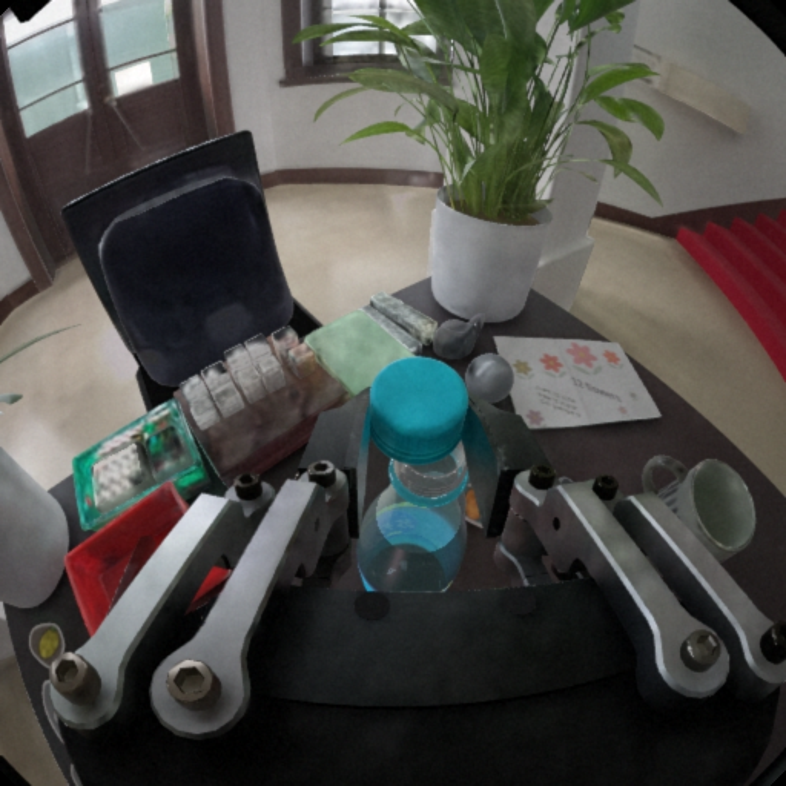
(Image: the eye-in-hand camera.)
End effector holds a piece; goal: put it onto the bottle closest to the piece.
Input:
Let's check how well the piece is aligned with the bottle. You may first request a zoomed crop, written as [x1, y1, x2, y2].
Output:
[330, 340, 540, 550]
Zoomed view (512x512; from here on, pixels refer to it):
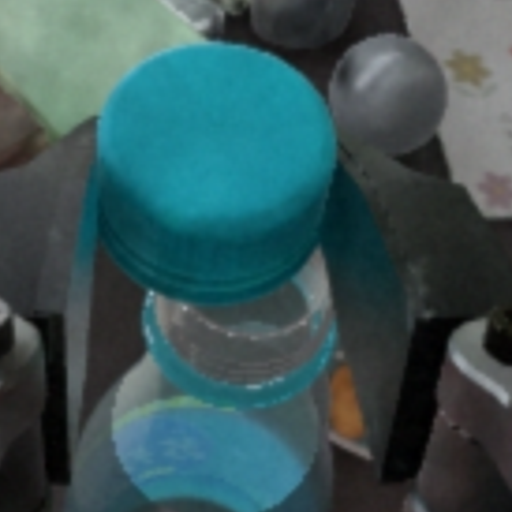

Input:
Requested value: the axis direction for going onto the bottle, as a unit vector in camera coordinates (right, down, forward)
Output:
[-0.02, 0.64, 0.77]

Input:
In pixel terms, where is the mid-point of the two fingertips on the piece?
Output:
(206, 138)

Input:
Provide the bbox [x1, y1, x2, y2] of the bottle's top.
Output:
[165, 195, 337, 344]

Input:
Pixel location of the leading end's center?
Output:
(209, 201)

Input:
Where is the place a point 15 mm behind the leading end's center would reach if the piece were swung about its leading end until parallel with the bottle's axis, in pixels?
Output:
(217, 132)

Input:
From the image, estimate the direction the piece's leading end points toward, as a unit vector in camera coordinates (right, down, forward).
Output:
[-0.02, 0.59, 0.81]

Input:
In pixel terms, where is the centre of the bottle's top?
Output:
(252, 266)

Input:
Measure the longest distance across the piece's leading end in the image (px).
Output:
233 px

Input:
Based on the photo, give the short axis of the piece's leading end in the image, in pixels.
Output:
198 px

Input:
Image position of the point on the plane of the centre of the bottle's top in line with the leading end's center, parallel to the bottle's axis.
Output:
(206, 222)

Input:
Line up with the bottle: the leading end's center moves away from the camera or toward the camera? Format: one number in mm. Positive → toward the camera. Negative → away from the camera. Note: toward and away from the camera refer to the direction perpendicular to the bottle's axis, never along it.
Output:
6

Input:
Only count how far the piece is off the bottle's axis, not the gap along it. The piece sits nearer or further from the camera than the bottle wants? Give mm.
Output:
Further, 6 mm.

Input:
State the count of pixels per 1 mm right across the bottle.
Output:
7.2

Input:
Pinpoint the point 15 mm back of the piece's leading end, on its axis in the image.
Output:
(217, 137)

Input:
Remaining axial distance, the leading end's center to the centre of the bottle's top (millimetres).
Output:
5 mm

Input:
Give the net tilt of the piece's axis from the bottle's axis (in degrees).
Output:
3°
